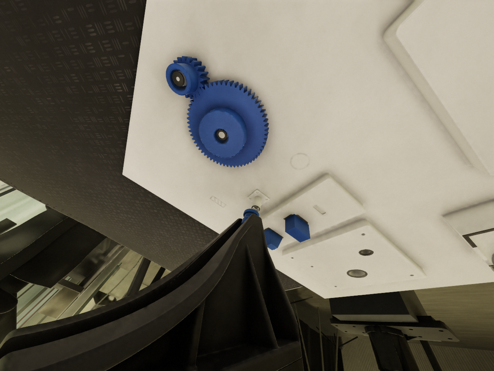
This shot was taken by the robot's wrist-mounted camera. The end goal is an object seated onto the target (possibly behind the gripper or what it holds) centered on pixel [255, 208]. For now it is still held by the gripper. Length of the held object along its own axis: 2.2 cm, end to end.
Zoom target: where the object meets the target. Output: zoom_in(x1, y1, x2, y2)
zoom_in(200, 160, 300, 260)
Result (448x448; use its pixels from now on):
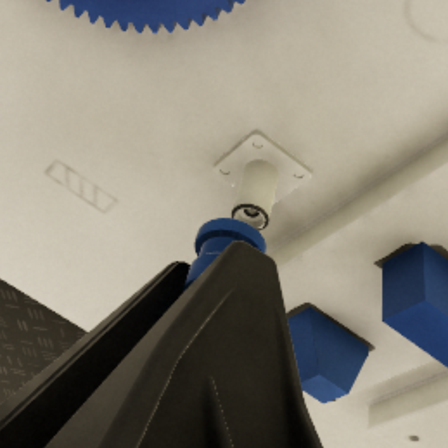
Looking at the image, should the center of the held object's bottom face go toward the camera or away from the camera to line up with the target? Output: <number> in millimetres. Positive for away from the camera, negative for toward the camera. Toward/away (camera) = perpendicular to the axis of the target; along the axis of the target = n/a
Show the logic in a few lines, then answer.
Leading end at (231, 241), target at (249, 219)
Gap along the axis ≈ 8.6 mm
Pushed straight on, it lands at (239, 211)
Its miss has a component of 5.2 px toward the camera
Scale that way ≈ 3.12 px/mm
Offset = 5.2 / 3.12 = 1.7 mm
=> 1.7
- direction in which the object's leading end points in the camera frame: [0.22, -0.61, 0.76]
